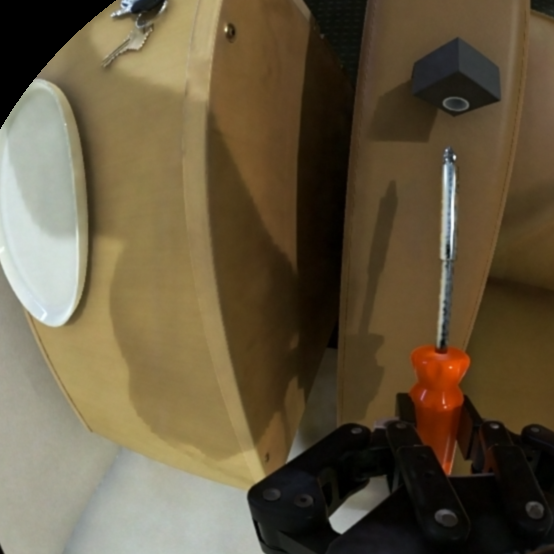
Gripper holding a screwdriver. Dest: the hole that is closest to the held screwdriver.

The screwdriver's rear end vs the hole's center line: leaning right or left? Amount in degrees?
3° right
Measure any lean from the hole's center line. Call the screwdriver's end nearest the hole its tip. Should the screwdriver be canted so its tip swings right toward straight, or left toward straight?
Right
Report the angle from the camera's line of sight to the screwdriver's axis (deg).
68
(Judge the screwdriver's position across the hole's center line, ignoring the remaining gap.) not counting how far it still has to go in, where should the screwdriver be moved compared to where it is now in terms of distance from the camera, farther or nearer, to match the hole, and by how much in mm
nearer, 3.3 mm
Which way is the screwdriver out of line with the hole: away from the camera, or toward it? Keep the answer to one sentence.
It is out of line away from the camera.
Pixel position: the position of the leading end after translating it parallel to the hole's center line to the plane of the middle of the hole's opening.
[450, 106]
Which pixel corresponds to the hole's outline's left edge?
[444, 103]
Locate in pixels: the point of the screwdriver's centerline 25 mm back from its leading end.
[449, 193]
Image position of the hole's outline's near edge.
[456, 98]
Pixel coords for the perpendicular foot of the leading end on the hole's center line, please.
[454, 143]
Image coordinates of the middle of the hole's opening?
[455, 104]
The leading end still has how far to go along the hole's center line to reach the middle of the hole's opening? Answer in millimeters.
24.4 mm
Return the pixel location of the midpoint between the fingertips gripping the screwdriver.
[431, 407]
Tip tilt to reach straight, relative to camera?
4° away from the camera.
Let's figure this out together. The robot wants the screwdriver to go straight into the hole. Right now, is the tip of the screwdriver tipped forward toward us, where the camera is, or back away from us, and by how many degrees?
Forward toward us, 4 degrees.
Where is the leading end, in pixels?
[449, 146]
